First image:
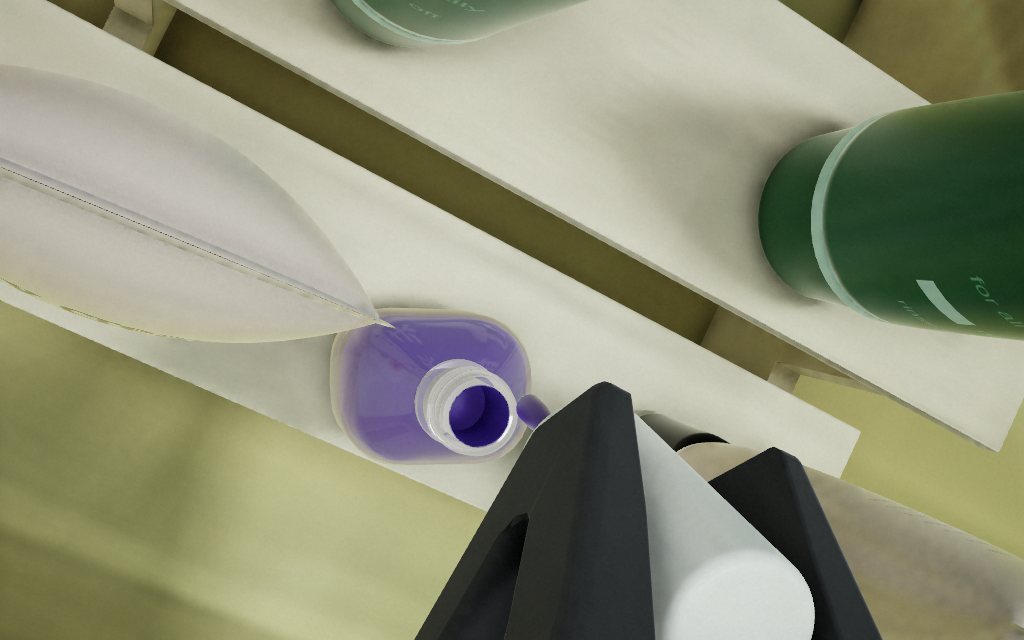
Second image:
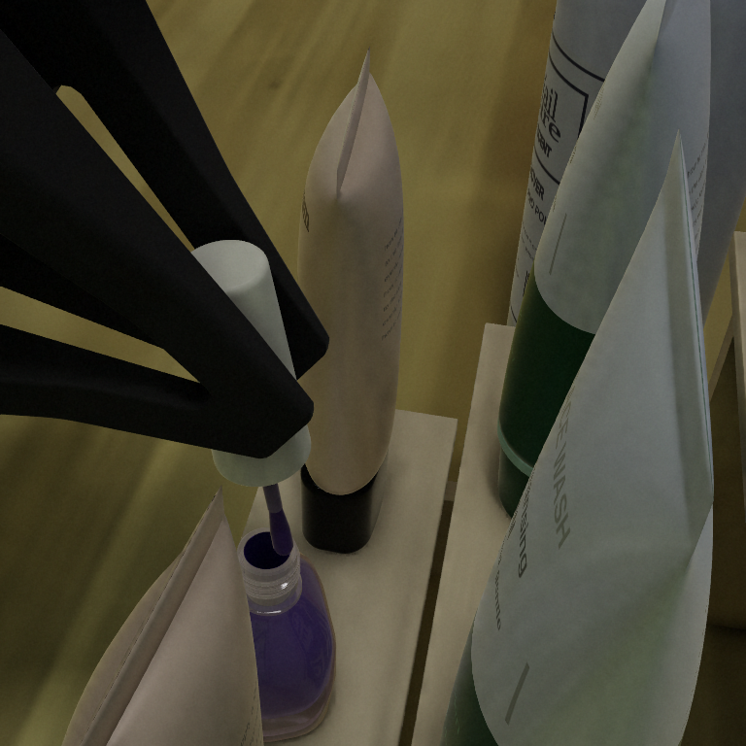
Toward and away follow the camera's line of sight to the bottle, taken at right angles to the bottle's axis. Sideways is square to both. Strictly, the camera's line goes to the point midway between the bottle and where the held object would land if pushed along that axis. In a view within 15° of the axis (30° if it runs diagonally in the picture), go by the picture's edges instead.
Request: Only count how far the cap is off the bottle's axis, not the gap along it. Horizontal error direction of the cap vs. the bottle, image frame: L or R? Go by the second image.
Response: R
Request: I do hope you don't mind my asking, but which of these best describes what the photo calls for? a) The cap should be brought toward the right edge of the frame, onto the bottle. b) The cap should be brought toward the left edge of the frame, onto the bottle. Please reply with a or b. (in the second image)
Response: b
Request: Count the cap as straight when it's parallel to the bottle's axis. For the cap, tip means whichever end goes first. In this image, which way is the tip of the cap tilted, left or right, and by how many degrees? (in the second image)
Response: Right, 7 degrees
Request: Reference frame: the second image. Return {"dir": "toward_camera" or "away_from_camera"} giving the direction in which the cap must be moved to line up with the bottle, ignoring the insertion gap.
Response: {"dir": "away_from_camera"}
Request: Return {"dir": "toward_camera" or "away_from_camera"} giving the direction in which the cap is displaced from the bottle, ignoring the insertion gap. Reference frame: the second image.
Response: {"dir": "toward_camera"}
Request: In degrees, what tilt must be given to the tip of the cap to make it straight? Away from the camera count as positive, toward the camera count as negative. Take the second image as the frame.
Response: +2°
